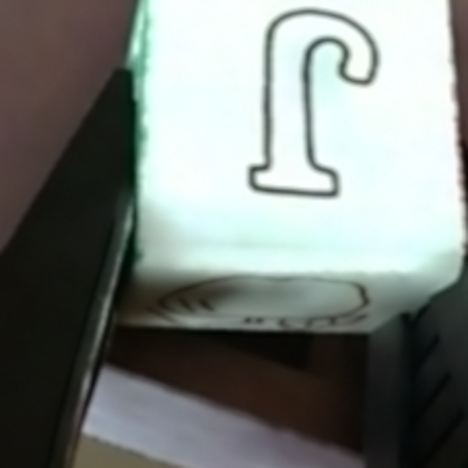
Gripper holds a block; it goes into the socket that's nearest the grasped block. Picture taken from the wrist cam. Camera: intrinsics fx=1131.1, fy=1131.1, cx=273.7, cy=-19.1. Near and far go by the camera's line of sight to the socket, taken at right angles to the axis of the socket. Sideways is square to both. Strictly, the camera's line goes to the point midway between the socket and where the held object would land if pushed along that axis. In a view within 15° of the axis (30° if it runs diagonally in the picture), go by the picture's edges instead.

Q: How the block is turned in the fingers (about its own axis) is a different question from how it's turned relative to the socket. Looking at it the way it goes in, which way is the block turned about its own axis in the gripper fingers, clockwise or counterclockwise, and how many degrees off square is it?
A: 7° counterclockwise
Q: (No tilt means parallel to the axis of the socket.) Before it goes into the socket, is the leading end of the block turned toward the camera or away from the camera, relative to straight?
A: away
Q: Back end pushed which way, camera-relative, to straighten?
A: Away from the camera.
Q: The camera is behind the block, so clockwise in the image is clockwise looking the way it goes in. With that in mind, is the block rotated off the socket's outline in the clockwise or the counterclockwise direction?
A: It's rotated off in the counterclockwise direction.
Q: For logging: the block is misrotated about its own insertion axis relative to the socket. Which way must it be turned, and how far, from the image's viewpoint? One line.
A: clockwise 17 degrees
